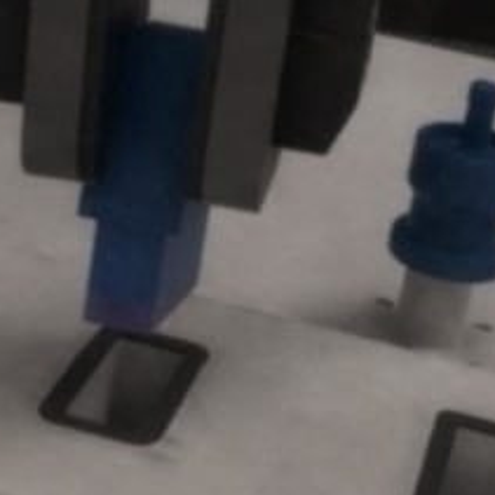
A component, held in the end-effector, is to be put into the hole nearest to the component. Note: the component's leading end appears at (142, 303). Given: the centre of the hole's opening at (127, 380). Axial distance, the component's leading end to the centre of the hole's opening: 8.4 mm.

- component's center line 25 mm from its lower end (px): (181, 53)
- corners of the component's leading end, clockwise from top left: (82, 321), (135, 272), (197, 286), (149, 337)
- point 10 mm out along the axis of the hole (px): (143, 288)
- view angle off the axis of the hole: 63°
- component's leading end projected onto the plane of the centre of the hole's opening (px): (129, 380)
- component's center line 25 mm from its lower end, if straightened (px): (183, 59)
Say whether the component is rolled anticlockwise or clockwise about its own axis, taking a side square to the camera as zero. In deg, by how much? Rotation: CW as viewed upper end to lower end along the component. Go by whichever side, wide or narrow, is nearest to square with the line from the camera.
clockwise, 13°
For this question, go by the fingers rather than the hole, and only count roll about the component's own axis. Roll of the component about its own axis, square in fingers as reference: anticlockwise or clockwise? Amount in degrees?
clockwise, 6°
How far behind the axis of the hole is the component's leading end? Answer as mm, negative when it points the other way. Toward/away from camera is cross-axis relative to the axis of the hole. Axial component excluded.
0.0
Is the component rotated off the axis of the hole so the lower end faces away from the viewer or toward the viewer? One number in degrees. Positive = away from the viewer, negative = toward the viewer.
-6
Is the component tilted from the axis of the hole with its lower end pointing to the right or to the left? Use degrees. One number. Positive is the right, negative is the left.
+1
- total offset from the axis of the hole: 0.1 mm
